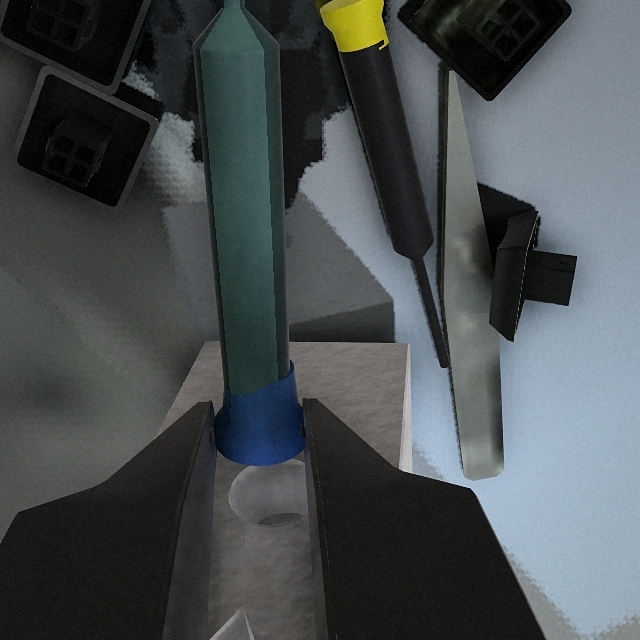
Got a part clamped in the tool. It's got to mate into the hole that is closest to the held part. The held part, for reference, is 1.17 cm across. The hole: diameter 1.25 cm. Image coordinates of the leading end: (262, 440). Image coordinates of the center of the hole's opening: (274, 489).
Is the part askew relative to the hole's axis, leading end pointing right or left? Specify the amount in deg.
left, 5°

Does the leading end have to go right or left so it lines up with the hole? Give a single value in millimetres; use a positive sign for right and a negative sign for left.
+0.6

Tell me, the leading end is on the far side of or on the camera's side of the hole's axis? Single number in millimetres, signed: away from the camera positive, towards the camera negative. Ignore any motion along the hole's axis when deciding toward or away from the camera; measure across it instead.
-1.6

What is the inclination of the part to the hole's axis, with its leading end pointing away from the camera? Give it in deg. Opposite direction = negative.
-1

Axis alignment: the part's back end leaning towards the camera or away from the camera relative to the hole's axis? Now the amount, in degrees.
away, 1°
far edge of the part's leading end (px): (257, 412)
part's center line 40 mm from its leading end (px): (243, 115)
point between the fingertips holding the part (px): (262, 417)
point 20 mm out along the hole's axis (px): (255, 368)
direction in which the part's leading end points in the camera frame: [0.00, 0.87, 0.49]
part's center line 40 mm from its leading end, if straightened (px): (209, 120)
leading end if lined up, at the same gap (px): (265, 432)
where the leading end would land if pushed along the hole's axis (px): (271, 498)
